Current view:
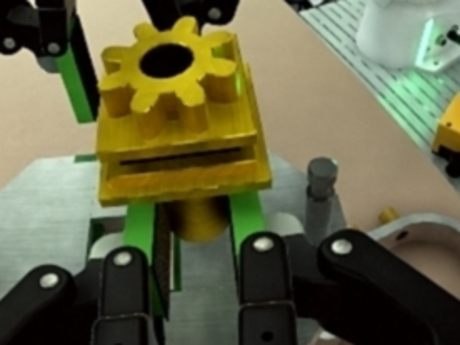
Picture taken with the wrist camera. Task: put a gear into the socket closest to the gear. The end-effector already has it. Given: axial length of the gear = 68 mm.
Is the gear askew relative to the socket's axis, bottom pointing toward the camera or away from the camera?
away
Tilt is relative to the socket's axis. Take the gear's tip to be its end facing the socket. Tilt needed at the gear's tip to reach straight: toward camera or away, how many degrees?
Toward, 5°
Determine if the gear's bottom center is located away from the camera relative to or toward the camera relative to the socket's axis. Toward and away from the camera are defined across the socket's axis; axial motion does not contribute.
toward
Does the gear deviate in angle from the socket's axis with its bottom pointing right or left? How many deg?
1° right
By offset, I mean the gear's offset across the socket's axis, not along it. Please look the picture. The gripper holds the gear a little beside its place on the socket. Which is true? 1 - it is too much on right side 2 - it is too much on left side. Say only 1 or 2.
1
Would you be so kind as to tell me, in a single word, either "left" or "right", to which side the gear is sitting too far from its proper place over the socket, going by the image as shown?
right
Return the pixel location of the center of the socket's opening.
x=132, y=252
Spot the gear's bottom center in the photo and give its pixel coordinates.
x=198, y=214
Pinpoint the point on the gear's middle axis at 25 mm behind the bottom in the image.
x=189, y=170
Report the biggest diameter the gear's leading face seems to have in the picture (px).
66
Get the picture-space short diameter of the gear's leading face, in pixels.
55
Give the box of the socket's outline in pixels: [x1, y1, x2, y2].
[81, 210, 181, 296]
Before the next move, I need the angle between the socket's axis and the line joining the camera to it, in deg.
35
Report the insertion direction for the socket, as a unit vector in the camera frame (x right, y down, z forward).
[0.16, 0.78, 0.61]
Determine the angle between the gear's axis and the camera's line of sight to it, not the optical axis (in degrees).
32
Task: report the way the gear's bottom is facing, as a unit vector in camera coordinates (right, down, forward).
[0.16, 0.72, 0.68]
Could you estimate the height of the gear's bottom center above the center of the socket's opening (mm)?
25.1
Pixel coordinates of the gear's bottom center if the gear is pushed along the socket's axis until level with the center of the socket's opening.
x=206, y=253
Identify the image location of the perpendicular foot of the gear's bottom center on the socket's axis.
x=117, y=213
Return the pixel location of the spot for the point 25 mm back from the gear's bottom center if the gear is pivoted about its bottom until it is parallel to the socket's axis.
x=189, y=164
